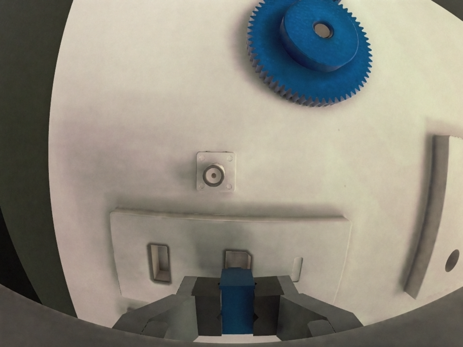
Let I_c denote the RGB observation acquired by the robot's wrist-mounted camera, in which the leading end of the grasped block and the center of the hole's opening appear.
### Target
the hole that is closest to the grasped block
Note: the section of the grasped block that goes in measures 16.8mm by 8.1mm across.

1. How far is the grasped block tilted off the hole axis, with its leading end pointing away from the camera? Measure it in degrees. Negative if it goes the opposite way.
10

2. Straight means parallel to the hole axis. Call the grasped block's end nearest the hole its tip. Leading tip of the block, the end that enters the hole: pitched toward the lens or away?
Away
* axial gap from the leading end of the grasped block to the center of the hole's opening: 4.6 mm
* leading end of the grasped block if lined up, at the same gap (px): [238, 275]

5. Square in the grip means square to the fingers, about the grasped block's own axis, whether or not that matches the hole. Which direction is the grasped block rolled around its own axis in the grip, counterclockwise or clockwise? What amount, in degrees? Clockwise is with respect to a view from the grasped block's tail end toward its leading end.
counterclockwise, 1 degree

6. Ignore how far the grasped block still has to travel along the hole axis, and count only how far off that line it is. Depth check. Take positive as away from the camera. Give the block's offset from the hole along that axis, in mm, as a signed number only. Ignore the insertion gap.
+4.4
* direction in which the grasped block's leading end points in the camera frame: [0.01, 0.07, 1.00]
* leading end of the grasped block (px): [236, 283]

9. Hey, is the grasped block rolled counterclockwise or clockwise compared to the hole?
counterclockwise

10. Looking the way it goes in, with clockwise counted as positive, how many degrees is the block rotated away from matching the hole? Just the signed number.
-3
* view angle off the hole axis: 31 degrees
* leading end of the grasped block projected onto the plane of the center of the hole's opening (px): [236, 278]
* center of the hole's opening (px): [237, 270]
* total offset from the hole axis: 4.4 mm
